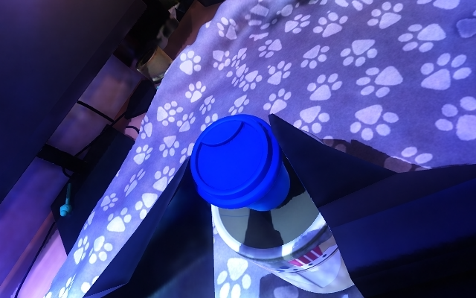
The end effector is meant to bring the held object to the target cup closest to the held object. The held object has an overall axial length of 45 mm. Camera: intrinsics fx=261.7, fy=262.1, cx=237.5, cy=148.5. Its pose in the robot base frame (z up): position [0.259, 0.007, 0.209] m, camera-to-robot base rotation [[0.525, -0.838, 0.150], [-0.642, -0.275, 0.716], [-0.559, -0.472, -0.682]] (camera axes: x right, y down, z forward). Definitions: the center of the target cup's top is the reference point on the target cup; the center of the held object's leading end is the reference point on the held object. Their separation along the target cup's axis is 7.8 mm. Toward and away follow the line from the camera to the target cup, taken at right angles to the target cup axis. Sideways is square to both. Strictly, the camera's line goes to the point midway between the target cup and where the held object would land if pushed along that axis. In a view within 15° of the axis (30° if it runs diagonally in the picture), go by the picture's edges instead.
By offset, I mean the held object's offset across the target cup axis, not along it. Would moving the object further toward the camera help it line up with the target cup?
No

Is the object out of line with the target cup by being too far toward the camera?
Yes

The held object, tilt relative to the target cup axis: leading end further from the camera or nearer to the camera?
further

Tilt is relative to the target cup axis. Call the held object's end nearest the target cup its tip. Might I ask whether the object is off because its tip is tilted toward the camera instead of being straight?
No

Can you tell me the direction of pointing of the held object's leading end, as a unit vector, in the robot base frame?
[0.02, 0.23, -0.97]

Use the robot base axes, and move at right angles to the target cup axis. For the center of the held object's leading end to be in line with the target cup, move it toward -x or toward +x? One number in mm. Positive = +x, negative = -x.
0.8

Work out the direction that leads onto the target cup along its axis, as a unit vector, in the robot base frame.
[0.00, 0.00, -1.00]

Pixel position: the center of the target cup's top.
(266, 186)

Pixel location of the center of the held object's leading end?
(264, 184)

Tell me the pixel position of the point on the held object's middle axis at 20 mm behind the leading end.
(250, 173)

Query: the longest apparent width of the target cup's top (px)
142

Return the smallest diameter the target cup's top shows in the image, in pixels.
116

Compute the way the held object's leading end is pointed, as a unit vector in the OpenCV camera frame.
[0.40, 0.38, 0.83]

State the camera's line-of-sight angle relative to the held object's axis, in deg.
24

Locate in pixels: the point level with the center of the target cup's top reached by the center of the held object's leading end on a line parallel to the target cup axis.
(271, 190)

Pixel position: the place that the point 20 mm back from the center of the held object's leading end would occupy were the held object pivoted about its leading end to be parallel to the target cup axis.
(243, 168)

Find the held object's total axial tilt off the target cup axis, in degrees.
14
